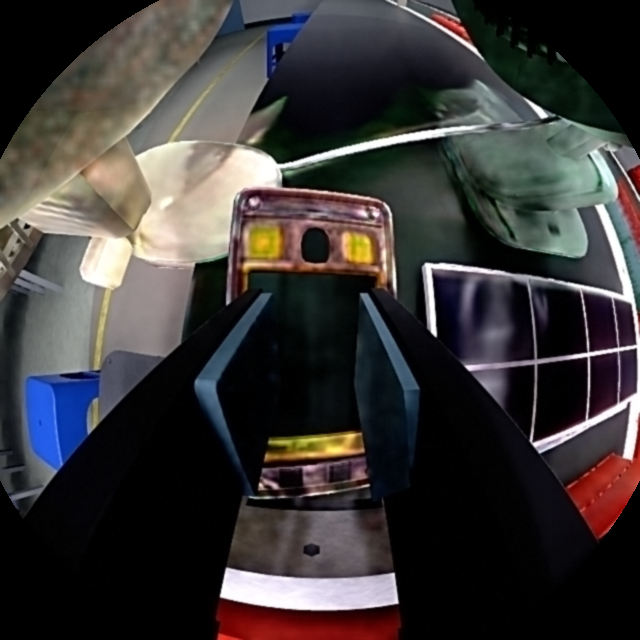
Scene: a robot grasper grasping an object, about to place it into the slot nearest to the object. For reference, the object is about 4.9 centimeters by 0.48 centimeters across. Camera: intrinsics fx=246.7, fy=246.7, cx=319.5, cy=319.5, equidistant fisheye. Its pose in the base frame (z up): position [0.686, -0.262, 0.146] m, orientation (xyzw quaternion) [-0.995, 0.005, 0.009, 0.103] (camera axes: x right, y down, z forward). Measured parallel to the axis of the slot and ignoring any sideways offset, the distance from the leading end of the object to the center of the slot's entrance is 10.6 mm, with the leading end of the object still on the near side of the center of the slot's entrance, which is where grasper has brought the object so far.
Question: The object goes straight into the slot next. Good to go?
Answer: Not yet. Tilt the object's back end 7° toward the viewer, pivoting on its leading end. Turn it 13° clockwise, as seen from its back end. Move the object 1 mm to the left and 2 mm away from the viewer. Then guide it straight in.
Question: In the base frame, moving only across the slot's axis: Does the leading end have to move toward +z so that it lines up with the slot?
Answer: No
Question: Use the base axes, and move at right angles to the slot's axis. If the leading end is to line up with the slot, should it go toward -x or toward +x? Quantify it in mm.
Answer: -x, 1 mm
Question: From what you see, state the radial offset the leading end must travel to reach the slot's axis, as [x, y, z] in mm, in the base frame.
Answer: [-1.2, 0.7, -2.2]
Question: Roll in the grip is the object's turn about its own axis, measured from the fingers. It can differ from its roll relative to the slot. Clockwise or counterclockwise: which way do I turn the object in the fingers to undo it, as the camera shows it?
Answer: clockwise
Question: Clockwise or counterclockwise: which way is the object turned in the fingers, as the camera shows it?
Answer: counterclockwise
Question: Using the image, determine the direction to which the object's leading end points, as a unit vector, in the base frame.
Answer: [-0.01, -0.98, -0.19]
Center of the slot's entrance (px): (314, 505)
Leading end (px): (316, 491)
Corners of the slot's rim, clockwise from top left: (249, 495), (380, 497), (383, 507), (245, 505)
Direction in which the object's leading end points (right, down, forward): [0.00, 1.00, -0.01]
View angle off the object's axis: 51°
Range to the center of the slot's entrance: 9.8 cm
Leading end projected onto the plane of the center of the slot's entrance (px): (317, 510)
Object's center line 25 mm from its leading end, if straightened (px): (314, 431)
